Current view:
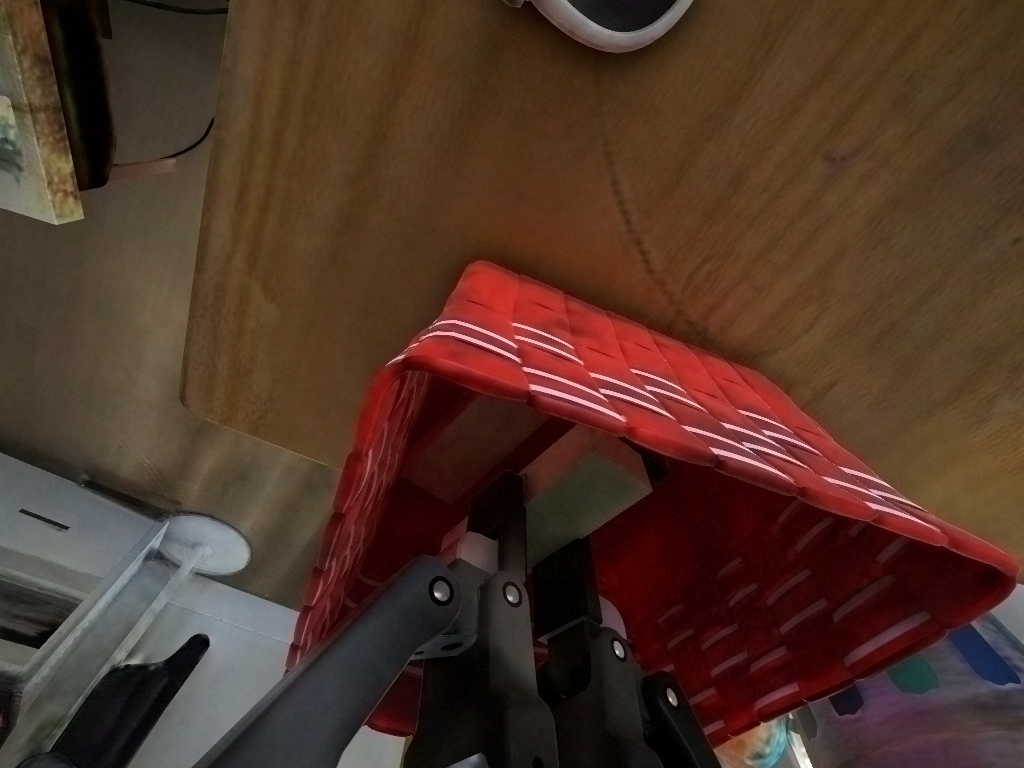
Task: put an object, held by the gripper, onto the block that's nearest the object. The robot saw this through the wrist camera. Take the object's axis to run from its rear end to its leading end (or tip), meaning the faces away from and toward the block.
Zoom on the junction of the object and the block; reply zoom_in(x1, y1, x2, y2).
zoom_in(290, 210, 830, 750)
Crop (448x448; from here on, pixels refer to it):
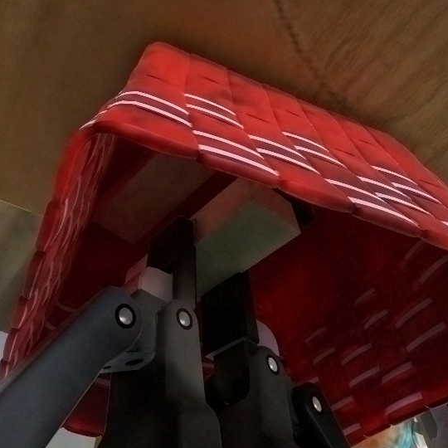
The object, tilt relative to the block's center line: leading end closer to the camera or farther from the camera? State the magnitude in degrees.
Closer, 1°
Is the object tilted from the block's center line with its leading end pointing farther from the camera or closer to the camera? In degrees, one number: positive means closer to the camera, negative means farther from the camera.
1
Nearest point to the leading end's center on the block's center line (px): x=155, y=218
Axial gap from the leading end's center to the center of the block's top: 18.2 mm
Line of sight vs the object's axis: 48°
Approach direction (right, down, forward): [0.03, -0.54, 0.84]
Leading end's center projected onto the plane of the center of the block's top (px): x=201, y=209
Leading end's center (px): x=202, y=239
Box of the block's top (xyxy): [89, 115, 240, 245]
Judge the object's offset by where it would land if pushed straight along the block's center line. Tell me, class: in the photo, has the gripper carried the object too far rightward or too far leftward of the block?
It has carried it too far rightward.
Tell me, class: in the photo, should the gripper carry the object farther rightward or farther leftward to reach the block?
It should carry it farther leftward.
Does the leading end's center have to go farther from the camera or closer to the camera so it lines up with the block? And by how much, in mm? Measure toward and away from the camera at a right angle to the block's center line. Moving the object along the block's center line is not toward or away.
Closer, 10.6 mm
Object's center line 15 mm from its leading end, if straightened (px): x=202, y=269
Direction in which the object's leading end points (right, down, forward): [0.03, -0.55, 0.84]
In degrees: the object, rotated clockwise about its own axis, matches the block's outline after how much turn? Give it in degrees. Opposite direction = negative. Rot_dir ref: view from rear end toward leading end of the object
1
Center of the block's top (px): x=159, y=189
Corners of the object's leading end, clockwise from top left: x=126, y=270, x=246, y=169, x=291, y=202, x=168, y=292
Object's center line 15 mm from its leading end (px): x=202, y=270
